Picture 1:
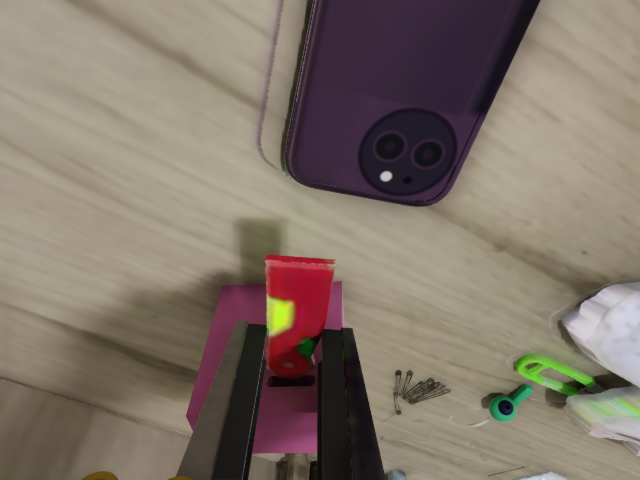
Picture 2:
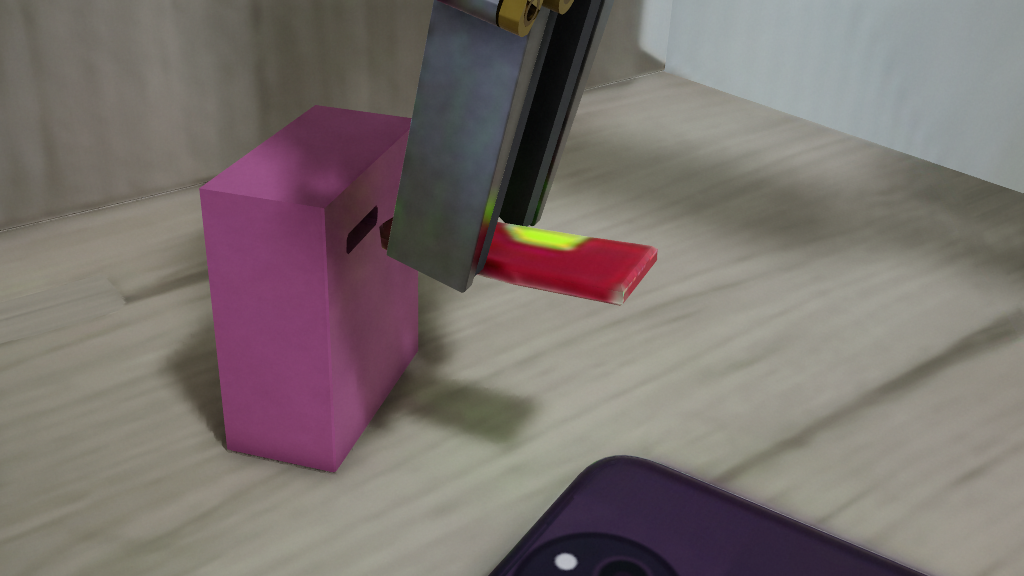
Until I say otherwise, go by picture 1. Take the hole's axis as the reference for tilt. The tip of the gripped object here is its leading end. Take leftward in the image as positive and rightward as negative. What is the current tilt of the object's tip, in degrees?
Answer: 9°

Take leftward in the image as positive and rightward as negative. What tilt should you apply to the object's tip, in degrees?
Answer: -9°

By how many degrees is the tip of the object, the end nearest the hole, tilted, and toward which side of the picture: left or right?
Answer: 9° to the left

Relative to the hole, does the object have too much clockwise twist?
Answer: No.

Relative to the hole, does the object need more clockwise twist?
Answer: Yes.

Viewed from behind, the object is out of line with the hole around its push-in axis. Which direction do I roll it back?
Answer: Clockwise

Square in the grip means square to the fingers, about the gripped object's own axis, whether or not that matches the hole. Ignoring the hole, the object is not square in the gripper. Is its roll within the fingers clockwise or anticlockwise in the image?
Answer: Anticlockwise

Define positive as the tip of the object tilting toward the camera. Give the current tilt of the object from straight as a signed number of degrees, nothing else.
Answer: -6

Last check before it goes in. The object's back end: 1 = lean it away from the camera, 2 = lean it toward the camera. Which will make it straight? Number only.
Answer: 1

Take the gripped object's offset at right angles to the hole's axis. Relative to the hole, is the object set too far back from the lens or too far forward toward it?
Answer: Too far forward toward the lens, 2 mm.

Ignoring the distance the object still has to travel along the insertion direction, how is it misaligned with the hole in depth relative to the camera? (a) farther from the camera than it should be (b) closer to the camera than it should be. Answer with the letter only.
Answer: b

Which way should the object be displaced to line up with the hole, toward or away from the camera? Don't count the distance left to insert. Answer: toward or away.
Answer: away
